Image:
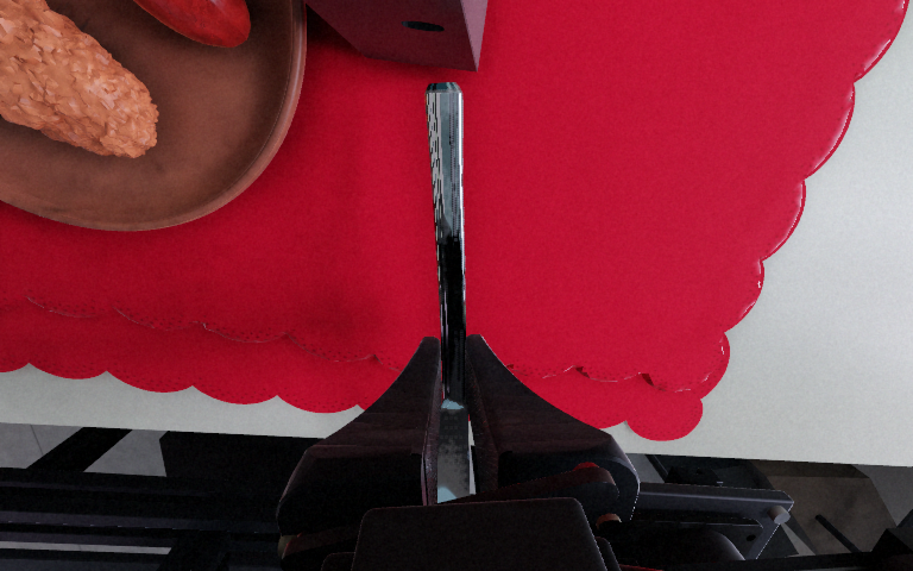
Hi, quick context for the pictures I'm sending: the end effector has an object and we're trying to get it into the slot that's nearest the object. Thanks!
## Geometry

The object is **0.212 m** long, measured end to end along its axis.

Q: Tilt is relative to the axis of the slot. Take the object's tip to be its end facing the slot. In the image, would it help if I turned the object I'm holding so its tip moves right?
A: Yes
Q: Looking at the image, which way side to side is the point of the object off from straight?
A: Left
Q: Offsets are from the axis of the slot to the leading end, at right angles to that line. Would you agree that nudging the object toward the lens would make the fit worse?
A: Yes
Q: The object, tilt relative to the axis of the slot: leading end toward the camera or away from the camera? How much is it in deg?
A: toward, 3 deg
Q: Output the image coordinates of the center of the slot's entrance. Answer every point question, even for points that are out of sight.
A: [422, 26]
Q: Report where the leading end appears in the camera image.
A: [443, 83]
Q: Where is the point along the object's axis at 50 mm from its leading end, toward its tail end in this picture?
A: [448, 259]
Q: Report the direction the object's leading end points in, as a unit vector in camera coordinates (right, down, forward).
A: [-0.02, -0.92, -0.39]
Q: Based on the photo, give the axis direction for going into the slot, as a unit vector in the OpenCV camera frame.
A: [0.14, -0.93, -0.33]
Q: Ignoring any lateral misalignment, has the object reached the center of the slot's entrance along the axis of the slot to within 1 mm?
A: no
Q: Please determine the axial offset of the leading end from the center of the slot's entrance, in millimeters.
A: 12 mm
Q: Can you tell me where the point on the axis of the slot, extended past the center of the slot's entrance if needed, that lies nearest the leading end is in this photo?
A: [417, 80]
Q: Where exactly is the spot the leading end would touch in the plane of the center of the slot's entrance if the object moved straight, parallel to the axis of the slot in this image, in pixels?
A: [449, 28]
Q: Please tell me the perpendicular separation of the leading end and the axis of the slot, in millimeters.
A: 7 mm
